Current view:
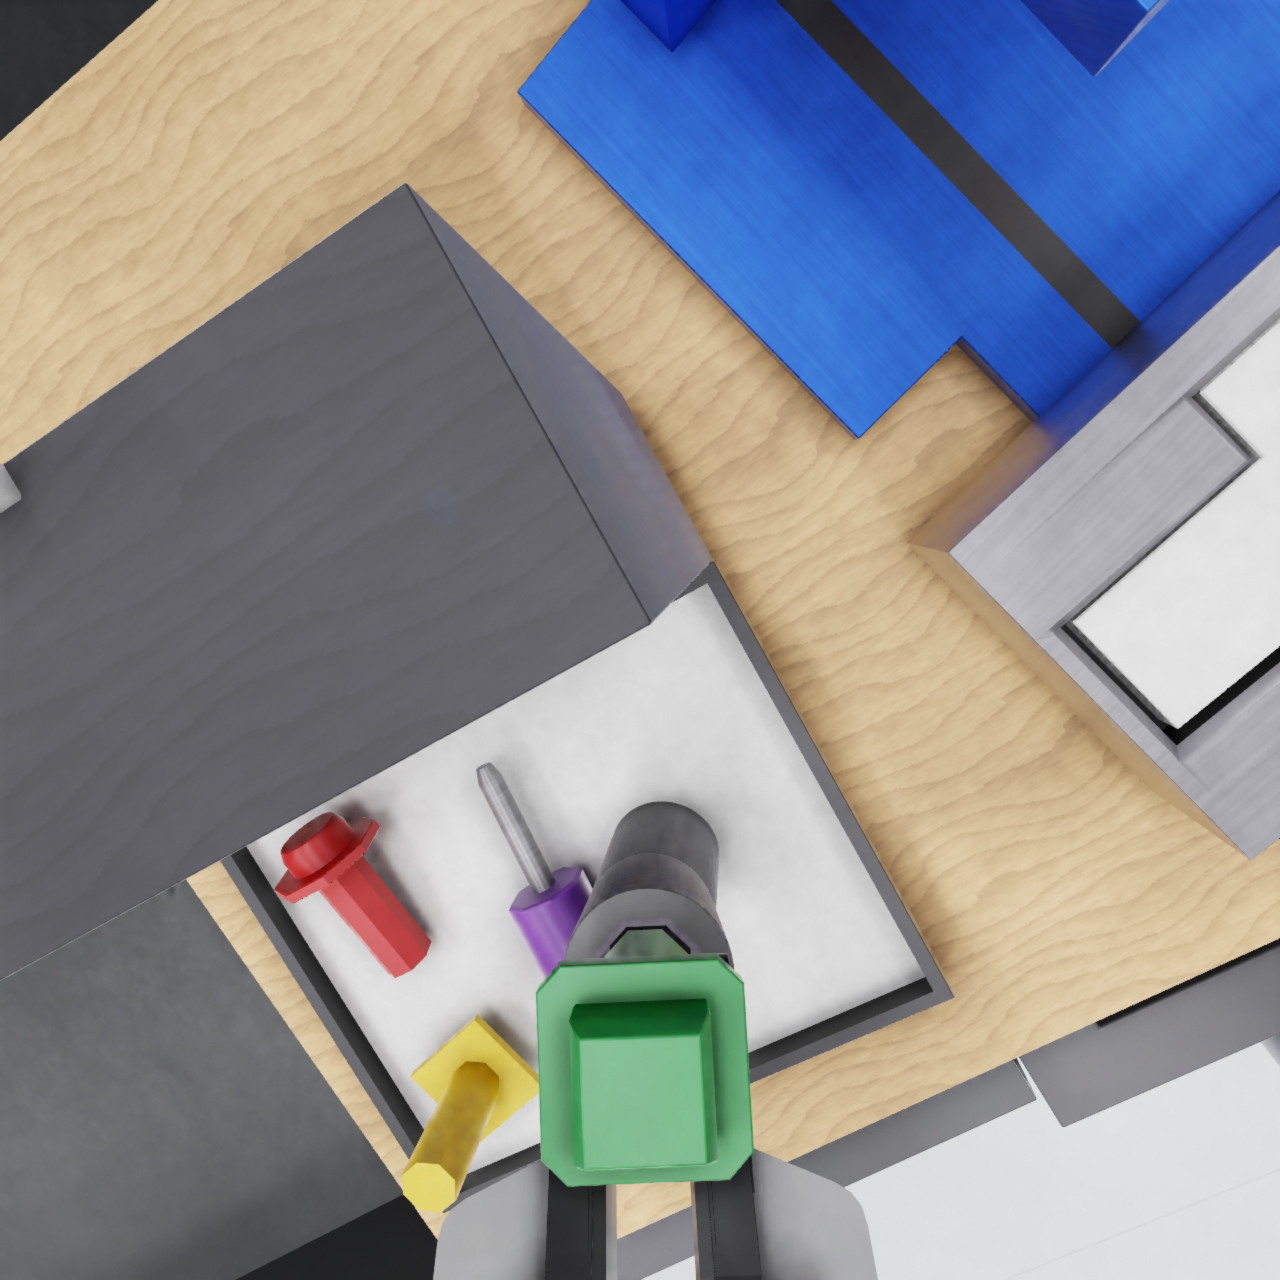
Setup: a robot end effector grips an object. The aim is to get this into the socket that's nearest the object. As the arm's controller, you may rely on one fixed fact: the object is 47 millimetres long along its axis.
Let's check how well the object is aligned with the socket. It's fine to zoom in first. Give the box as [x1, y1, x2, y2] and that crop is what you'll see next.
[470, 780, 800, 1110]
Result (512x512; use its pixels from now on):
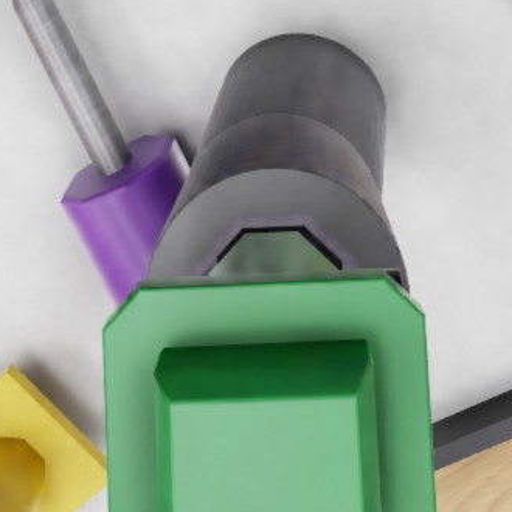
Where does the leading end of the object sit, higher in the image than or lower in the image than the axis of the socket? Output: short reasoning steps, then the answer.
Leading end at [274, 298], socket at [276, 304]
Gap along the axis ≈ 10.4 mm
Pushed straight in, it lands at [275, 272]
Its miss has a component of 31.1 px toward the top of the picture
Scale that way ≈ 9.59 px/mm
Offset = 31.1 / 9.59 = 3.2 mm
Answer: higher
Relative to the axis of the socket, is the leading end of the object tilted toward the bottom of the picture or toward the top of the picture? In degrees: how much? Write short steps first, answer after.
Leading end at [274, 298]
30 mm back along its center line: [270, 406]
If it were straight, that would be at [269, 399]
The difference has a component of 7.7 px toward the bottom of the picture
At about 13.51 px/mm, that's 7.7 / 13.51 = 0.6 mm
Its rear end leans asin(0.6 / 30) = 1° that way, so its leading end points toward the top of the picture
Answer: 1° up
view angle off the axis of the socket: 14°
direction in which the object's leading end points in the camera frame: [0.02, 0.11, 0.99]
